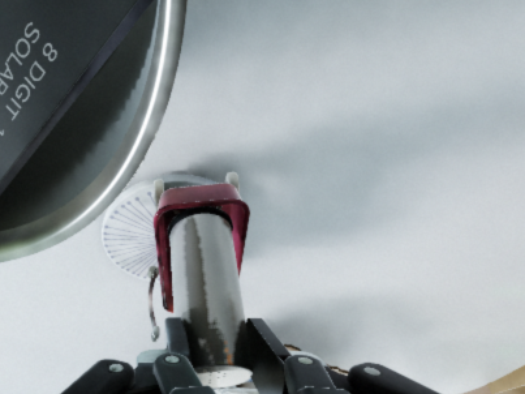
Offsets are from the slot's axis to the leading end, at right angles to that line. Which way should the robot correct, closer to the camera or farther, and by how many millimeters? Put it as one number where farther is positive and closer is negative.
+35 mm

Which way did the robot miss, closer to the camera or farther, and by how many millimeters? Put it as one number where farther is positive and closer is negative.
-35 mm

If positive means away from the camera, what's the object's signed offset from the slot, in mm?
-35 mm

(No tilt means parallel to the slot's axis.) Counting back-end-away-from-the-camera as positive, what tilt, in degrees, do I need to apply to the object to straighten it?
-4 degrees

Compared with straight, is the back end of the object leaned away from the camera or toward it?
Away from the camera
